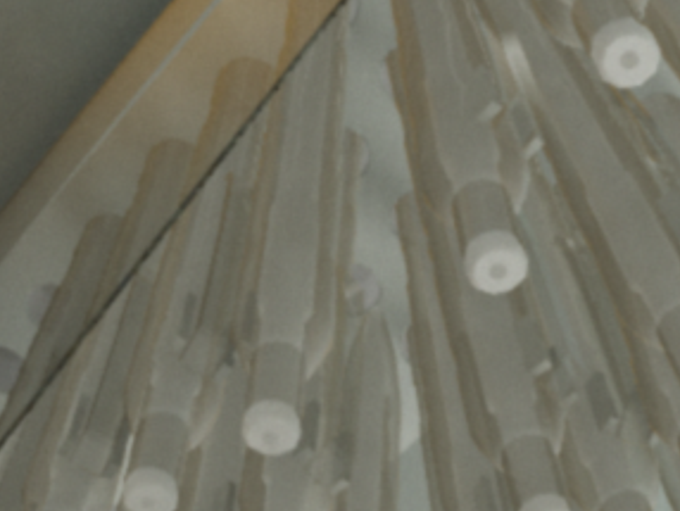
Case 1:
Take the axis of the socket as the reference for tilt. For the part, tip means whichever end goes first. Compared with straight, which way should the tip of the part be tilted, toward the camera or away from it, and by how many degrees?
Away from the camera, 9.4°

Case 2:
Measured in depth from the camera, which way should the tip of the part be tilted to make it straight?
Away from the camera

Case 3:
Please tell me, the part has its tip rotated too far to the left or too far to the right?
Too far to the right.

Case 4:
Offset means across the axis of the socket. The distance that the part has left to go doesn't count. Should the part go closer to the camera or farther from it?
Farther

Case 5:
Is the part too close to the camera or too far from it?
Too close

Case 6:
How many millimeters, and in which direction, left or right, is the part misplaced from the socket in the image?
4 mm, right

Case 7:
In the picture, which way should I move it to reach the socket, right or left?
left
